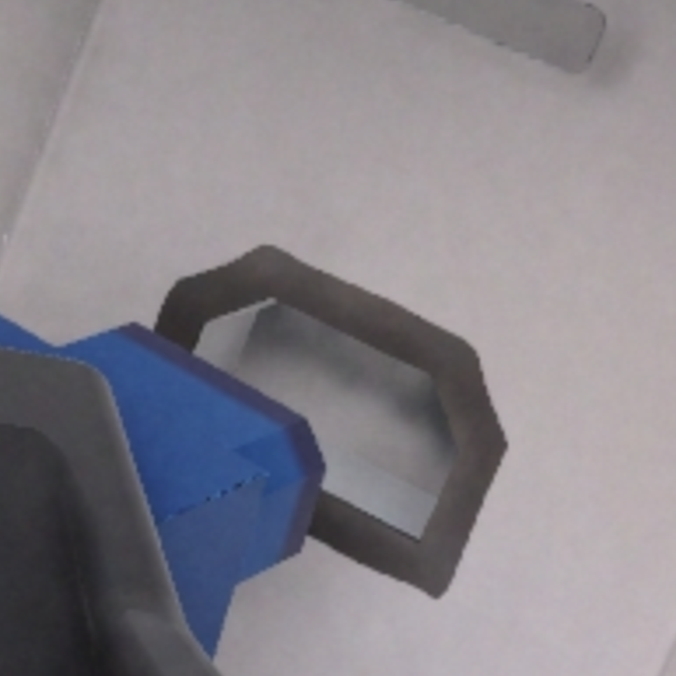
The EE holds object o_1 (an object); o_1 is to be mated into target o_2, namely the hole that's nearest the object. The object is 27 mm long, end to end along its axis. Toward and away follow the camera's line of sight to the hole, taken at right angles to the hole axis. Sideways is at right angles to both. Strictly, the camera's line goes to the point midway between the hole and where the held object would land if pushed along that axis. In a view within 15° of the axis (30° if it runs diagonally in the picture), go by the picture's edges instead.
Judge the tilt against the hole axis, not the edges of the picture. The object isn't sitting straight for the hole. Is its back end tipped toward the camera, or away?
Away
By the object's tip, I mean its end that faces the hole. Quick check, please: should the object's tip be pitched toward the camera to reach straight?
No
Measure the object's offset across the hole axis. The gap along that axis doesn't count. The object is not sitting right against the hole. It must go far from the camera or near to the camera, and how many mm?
Near to the camera, by 2.4 mm.
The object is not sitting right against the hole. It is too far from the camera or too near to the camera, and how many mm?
Too far from the camera, by 2.4 mm.
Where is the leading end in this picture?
(203, 426)
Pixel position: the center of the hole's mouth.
(318, 406)
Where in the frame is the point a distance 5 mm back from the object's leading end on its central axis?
(148, 448)
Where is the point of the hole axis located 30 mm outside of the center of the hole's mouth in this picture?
(139, 485)
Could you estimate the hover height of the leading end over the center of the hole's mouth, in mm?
13.4
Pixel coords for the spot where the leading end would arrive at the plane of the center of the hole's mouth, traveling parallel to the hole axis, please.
(276, 397)
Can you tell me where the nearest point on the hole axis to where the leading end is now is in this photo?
(249, 437)
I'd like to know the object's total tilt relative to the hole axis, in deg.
19
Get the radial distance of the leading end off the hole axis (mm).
2.8
